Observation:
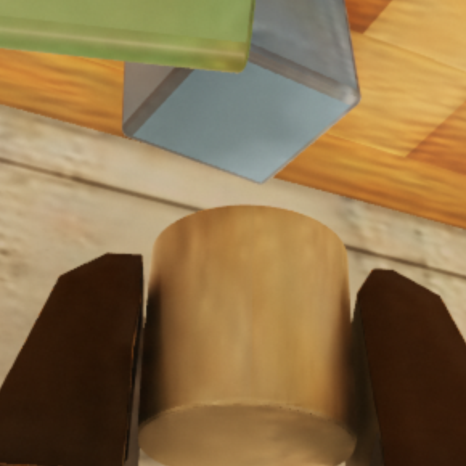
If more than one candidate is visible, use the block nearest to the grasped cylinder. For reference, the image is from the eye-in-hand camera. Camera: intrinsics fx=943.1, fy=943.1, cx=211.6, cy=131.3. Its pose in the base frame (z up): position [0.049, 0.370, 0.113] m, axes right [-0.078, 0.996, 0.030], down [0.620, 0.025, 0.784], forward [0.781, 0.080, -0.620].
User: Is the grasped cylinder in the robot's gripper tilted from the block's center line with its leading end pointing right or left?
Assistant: right
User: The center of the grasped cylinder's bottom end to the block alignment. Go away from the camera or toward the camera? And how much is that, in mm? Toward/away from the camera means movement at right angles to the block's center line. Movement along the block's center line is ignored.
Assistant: toward, 1 mm
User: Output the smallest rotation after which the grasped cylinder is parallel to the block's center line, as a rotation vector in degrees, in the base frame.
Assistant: [-4, -1, 0]
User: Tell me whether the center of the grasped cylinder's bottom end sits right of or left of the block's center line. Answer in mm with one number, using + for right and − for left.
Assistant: 0
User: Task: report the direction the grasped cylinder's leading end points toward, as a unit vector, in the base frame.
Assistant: [-0.01, 0.07, -1.00]
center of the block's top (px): (240, 120)
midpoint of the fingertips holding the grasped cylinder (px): (247, 308)
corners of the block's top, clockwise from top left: (210, 36), (365, 101), (264, 189), (119, 138)
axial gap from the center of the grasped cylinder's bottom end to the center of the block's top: 26 mm
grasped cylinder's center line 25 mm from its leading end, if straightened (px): (259, 418)
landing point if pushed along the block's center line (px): (240, 122)
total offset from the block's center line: 1 mm
